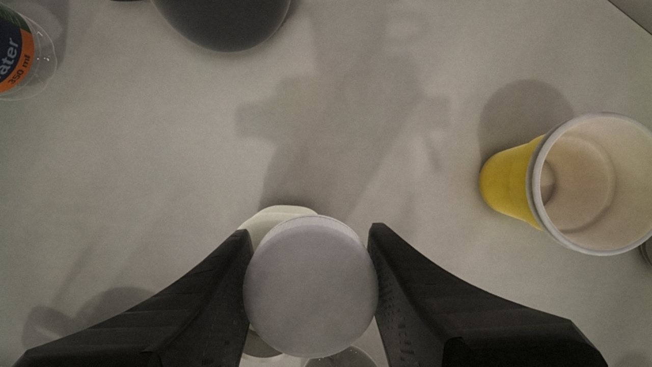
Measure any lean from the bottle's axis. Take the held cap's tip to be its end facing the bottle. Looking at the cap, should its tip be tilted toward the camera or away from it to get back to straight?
away

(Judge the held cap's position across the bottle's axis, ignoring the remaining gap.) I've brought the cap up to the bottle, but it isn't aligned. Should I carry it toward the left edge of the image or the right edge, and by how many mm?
The left edge, 13 mm

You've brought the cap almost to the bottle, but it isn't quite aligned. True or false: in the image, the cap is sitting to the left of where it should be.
False

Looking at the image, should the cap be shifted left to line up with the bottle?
Yes

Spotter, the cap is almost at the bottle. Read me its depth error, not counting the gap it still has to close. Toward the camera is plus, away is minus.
+17 mm

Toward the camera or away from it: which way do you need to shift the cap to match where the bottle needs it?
Away

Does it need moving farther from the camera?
Yes.
